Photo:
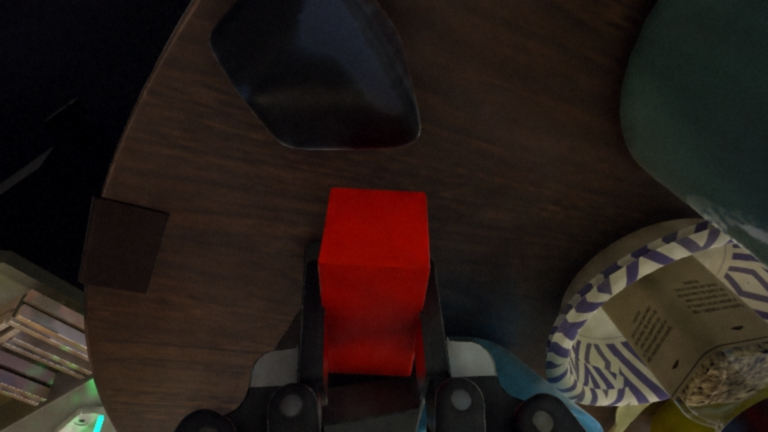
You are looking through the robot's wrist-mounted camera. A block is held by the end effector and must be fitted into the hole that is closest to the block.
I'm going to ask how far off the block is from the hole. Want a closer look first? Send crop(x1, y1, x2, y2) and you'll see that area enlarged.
crop(230, 150, 500, 420)
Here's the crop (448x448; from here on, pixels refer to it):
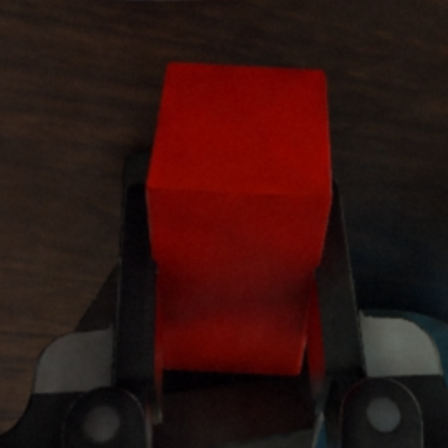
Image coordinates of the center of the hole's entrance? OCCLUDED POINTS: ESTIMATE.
(213, 324)
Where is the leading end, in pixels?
(234, 310)
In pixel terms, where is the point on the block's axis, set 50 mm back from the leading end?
(241, 160)
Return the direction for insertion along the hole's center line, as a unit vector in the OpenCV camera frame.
[-0.05, 0.78, 0.62]
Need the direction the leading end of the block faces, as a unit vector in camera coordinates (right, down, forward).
[-0.04, 0.71, 0.70]
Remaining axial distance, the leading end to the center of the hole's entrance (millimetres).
5.0 mm
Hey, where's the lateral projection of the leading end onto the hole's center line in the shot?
(213, 310)
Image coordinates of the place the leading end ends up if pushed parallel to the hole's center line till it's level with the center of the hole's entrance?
(233, 324)
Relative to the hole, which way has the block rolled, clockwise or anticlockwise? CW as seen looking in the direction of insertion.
clockwise
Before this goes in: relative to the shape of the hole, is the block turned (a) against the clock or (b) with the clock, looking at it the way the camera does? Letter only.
b
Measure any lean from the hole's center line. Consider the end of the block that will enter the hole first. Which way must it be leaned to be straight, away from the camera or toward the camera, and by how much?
Toward the camera, 6°
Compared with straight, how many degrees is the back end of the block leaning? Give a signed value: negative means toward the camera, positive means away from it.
-6°
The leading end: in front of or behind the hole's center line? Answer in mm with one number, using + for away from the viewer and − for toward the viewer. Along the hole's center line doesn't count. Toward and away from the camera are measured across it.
0.0
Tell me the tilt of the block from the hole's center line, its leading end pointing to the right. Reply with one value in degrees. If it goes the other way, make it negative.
0
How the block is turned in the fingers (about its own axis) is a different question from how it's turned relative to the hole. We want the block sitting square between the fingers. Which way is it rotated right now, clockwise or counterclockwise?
Right now it's rotated clockwise, by 5°.
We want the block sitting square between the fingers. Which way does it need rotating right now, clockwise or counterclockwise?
It needs rotating counterclockwise, by 5°.
